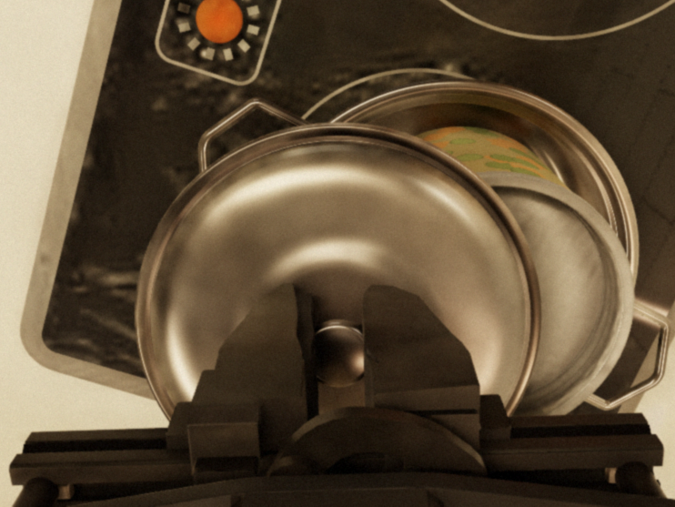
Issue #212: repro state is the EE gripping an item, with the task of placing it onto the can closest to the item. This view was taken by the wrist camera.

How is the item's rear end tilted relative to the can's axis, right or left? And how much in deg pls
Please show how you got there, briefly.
Leading end at (338, 325)
10 mm back along its center line: (338, 341)
If it were straight, that would be at (338, 345)
The difference has a component of 0.8 px right
At about 4.68 px/mm, that's 0.8 / 4.68 = 0.2 mm
Its rear end leans asin(0.2 / 10) = 1° that way, so its leading end points left
So: 1° right
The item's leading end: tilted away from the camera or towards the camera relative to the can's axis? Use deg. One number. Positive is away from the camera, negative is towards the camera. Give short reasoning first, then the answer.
Leading end at (338, 325)
10 mm back along its center line: (338, 341)
If it were straight, that would be at (338, 345)
The difference has a component of 3.8 px towards the camera
At about 4.26 px/mm, that's 3.8 / 4.26 = 0.9 mm
Its rear end leans asin(0.9 / 10) = 5° that way, so its leading end points away from the camera
So: 5
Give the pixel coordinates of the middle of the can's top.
(488, 315)
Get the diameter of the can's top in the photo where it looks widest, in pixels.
294
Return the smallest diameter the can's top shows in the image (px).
260
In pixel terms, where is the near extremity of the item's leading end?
(289, 127)
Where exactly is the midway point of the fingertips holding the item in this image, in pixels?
(338, 342)
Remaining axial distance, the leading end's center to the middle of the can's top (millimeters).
4.4 mm
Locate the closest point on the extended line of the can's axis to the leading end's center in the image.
(492, 323)
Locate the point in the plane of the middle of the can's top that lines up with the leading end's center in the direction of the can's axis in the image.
(338, 316)
